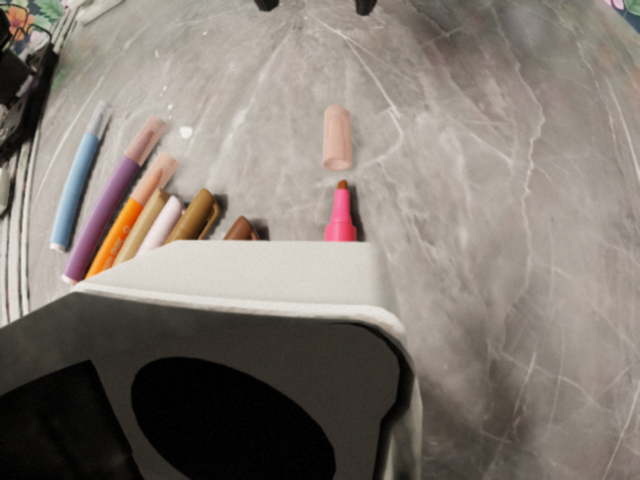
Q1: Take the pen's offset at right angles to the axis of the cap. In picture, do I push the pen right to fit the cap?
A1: No
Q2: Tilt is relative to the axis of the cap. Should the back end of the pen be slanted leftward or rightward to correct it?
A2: It should be slanted rightward.
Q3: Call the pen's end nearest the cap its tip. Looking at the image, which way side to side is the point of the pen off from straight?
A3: Right
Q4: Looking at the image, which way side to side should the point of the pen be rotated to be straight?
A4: Left
